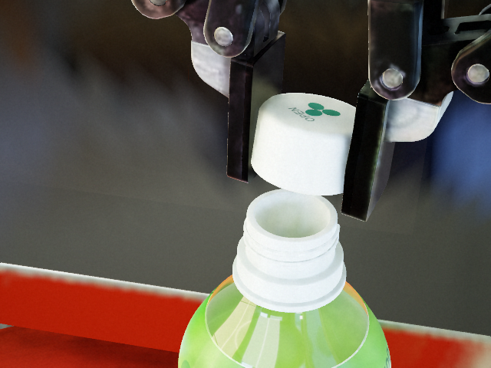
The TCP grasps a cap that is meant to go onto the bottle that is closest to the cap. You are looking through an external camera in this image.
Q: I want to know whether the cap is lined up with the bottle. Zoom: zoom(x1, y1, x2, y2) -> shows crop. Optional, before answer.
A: zoom(200, 60, 380, 240)
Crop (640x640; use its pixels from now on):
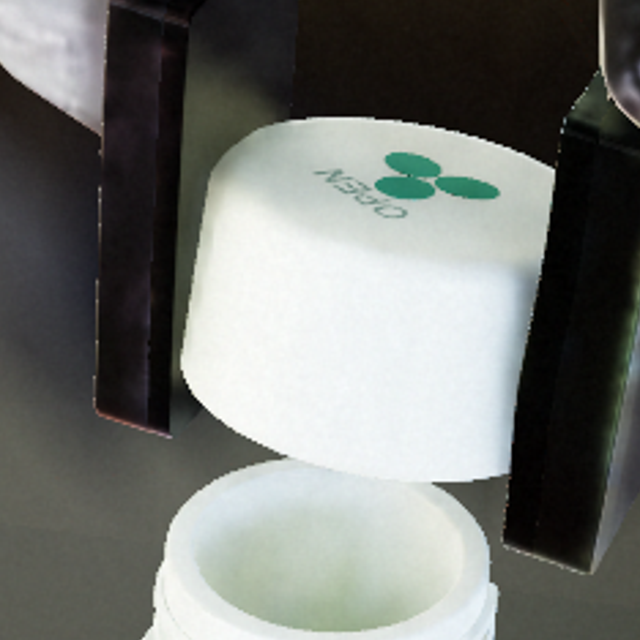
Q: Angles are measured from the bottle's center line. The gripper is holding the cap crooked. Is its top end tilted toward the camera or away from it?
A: away
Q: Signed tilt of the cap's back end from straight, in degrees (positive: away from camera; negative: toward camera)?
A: +9°
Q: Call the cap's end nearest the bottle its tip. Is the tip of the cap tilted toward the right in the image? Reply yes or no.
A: no
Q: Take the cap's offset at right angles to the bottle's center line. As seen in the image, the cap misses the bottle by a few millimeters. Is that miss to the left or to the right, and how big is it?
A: To the right, 2.8 mm
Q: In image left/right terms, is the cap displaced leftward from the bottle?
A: No
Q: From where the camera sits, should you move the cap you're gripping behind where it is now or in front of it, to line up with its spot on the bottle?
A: In front
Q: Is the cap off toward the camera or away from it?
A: away
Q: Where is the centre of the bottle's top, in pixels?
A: (327, 547)
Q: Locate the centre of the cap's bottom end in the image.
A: (373, 396)
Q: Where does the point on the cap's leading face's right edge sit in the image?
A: (568, 427)
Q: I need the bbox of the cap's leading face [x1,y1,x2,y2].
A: [178, 313, 568, 489]
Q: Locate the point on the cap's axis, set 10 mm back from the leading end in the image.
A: (395, 277)
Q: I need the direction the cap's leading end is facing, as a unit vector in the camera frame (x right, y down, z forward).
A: [-0.14, 0.89, 0.44]
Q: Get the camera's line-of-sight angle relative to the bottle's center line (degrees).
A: 53
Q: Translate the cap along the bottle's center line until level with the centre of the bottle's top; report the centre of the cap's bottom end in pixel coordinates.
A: (366, 511)
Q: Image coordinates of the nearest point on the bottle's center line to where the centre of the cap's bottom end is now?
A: (334, 431)
